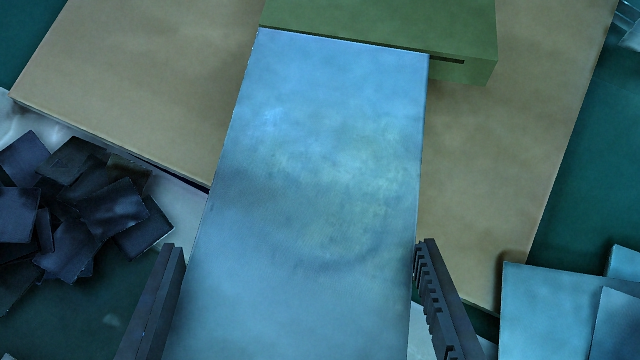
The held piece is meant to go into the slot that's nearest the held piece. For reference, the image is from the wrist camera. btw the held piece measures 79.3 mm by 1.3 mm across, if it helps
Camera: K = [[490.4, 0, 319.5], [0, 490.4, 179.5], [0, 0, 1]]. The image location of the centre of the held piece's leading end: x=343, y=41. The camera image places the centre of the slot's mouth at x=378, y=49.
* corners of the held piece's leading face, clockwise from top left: x=259, y=26, x=429, y=53, x=428, y=55, x=259, y=28
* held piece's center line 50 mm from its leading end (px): x=326, y=131
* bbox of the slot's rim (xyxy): [294, 34, 464, 64]
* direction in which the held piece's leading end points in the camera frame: [0.16, -0.87, 0.46]
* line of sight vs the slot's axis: 42 degrees
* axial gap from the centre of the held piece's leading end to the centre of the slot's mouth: 3.3 mm
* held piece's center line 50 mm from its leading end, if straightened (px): x=328, y=125
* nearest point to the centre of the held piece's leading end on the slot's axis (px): x=378, y=54
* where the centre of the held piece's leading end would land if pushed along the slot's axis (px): x=344, y=36
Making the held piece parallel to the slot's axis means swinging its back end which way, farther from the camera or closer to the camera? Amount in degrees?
closer, 4 degrees
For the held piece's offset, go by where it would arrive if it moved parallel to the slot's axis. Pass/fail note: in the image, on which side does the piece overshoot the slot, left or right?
Left
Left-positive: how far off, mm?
16.6 mm
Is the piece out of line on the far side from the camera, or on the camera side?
On the camera side, 4.8 mm.
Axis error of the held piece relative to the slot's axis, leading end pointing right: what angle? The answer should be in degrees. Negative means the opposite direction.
1
